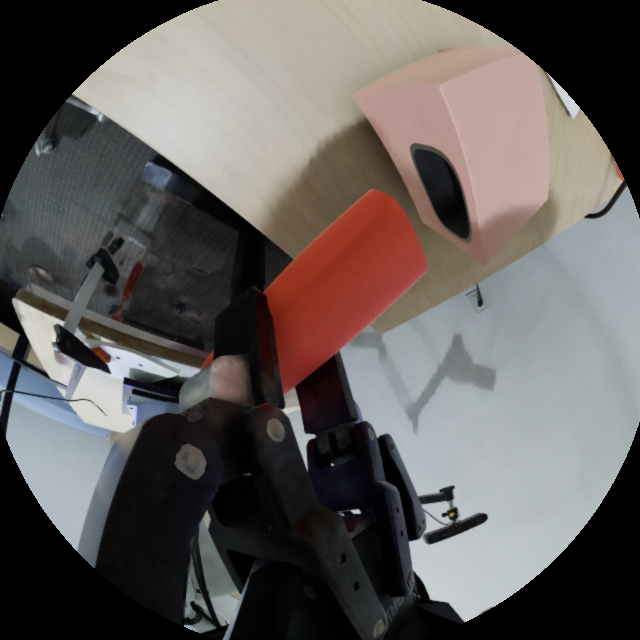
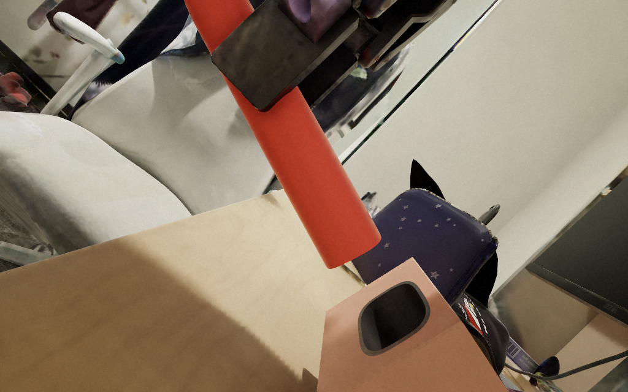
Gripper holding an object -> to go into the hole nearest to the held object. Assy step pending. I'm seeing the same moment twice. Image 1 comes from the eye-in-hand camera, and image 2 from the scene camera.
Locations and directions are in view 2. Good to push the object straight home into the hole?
Not yet. Swing the object's tail end 5 degrees left, pivoting on its leading end. Shift the object 1.9 mm left and 1.1 mm toward the camera. Then push it straight in.
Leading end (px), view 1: (402, 233)
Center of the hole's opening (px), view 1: (444, 197)
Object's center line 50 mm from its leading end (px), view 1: (302, 326)
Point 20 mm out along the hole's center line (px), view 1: (409, 226)
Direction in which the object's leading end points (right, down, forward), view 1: [0.72, -0.67, -0.19]
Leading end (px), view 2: (353, 247)
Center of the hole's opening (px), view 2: (390, 313)
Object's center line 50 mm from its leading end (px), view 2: (280, 114)
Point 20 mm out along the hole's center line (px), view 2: (356, 262)
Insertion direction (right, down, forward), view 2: [0.55, 0.83, 0.02]
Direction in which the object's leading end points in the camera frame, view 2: [0.48, 0.88, 0.00]
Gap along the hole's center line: 24.6 mm
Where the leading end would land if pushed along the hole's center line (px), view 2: (394, 309)
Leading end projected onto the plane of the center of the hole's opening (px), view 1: (446, 196)
